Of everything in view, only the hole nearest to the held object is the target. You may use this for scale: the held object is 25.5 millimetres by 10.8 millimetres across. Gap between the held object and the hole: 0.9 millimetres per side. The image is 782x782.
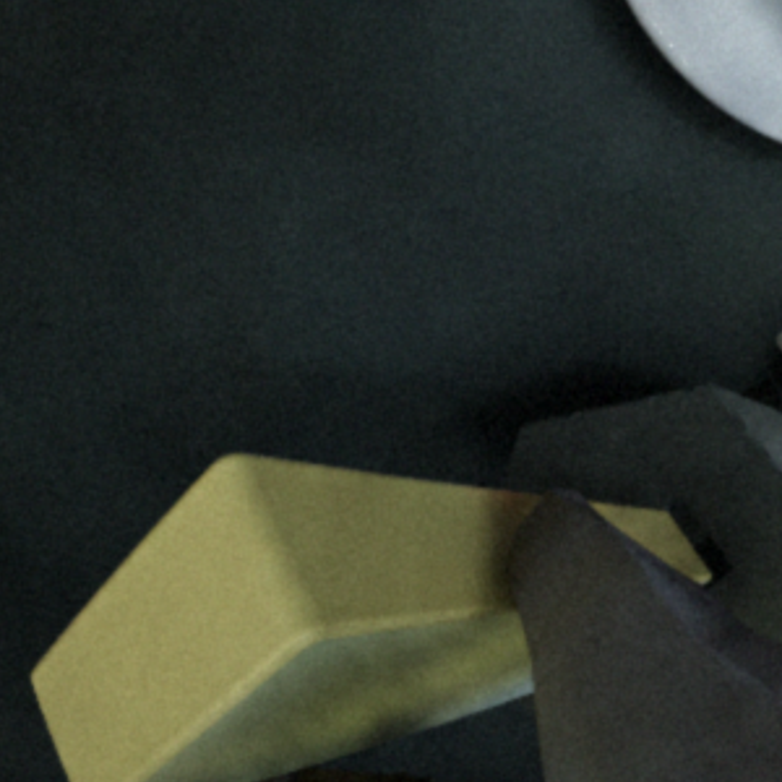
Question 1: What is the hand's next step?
Tilt the held object's back end 6 degrees further from the camera, pivoting on its leading end. Turn it 2 degrees anticlockwise, as seen from its back end. Then push it straight in.
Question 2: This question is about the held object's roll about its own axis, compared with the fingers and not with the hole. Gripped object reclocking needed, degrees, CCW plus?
+2°
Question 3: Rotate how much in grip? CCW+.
+2°
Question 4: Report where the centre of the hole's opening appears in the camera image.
(634, 590)
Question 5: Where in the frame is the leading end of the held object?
(617, 597)
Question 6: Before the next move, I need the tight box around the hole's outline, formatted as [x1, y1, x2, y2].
[544, 495, 734, 679]
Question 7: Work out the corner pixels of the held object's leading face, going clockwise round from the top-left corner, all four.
(526, 615), (669, 509), (715, 576), (567, 680)
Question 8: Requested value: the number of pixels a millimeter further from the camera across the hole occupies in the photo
6.5
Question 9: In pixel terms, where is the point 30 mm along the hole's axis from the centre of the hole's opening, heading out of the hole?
(519, 612)
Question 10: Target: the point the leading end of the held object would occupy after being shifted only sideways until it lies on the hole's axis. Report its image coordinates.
(616, 594)
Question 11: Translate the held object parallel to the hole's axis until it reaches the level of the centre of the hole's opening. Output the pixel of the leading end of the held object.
(635, 593)
